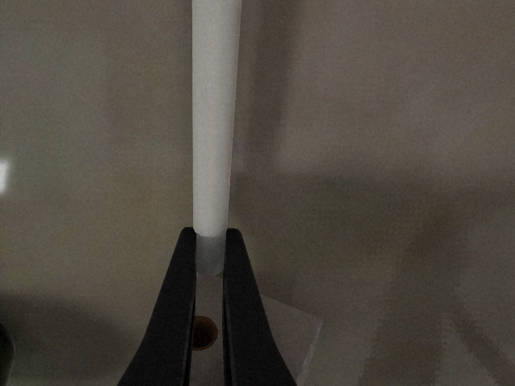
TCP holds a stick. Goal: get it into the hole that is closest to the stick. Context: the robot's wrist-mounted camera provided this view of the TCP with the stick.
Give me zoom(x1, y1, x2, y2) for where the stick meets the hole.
zoom(110, 176, 320, 386)
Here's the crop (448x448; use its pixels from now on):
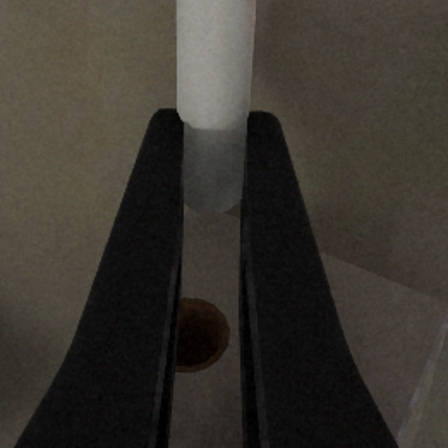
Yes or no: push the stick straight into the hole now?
No. Shift the stick 3.0 mm to the left. Then push it straight in.
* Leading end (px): (211, 190)
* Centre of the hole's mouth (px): (187, 334)
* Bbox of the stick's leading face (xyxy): [177, 164, 244, 217]
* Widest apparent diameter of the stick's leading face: 67 px
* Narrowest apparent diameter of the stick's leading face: 53 px
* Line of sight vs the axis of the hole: 31 deg
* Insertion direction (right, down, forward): [-0.07, 0.72, 0.69]
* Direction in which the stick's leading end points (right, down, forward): [-0.08, 0.72, 0.69]
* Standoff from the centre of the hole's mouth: 32.1 mm
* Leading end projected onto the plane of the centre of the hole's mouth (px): (209, 334)
